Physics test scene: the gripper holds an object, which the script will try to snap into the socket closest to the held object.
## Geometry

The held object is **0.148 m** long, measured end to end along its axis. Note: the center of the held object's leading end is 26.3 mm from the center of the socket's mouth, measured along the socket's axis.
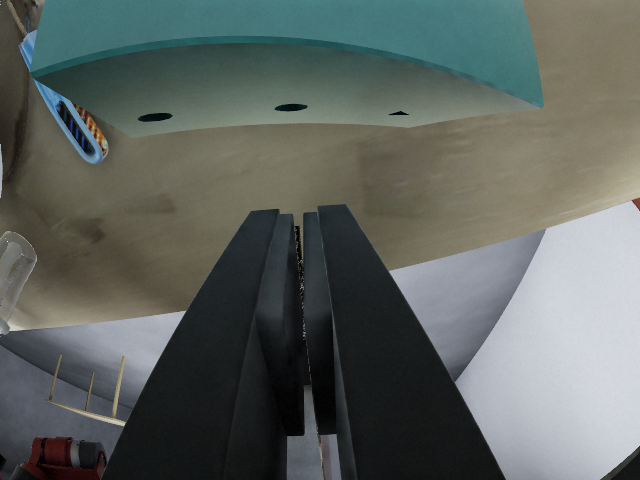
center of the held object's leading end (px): (297, 225)
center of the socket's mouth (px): (291, 107)
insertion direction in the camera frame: [-0.06, -0.97, -0.23]
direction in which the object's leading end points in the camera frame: [-0.06, -0.94, -0.32]
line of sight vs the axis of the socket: 76.7 degrees
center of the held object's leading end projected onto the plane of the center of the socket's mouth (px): (289, 108)
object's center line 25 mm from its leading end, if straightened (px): (305, 323)
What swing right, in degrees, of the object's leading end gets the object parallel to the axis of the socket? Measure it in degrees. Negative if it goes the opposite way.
0.4
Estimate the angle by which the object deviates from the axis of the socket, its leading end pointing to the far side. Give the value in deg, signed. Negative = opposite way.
-5.4
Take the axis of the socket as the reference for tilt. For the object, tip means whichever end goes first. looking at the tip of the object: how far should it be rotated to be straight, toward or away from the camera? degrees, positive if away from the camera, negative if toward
+5.4°
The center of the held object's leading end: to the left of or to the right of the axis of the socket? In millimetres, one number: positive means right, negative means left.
0
